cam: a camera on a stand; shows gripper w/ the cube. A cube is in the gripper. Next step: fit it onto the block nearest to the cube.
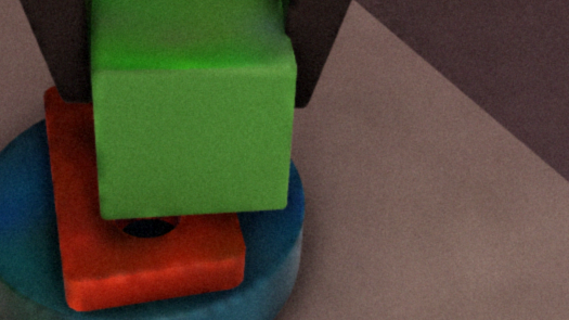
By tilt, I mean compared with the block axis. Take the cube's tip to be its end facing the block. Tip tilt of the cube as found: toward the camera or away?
As found, the tip is tilted 4° toward the camera.
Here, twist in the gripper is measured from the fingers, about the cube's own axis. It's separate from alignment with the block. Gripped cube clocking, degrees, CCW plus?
+5°
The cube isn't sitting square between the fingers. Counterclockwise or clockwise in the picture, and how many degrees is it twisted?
Counterclockwise, 5°
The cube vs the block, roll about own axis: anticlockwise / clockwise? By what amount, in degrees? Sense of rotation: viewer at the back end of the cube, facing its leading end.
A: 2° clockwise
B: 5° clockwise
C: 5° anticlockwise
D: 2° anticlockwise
B
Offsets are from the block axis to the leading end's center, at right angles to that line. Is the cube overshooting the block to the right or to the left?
right
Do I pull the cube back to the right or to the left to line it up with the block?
left
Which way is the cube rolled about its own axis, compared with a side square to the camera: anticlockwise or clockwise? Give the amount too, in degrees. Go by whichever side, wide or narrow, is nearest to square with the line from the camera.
4° anticlockwise
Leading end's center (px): (190, 159)
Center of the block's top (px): (139, 165)
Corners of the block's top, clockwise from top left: (41, 84), (200, 70), (250, 256), (63, 284)
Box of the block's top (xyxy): [41, 70, 250, 284]
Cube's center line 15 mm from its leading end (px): (190, 82)
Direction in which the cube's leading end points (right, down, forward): [-0.16, 0.79, 0.60]
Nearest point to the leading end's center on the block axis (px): (139, 159)
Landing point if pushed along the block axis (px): (190, 164)
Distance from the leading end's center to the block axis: 0.0077 m
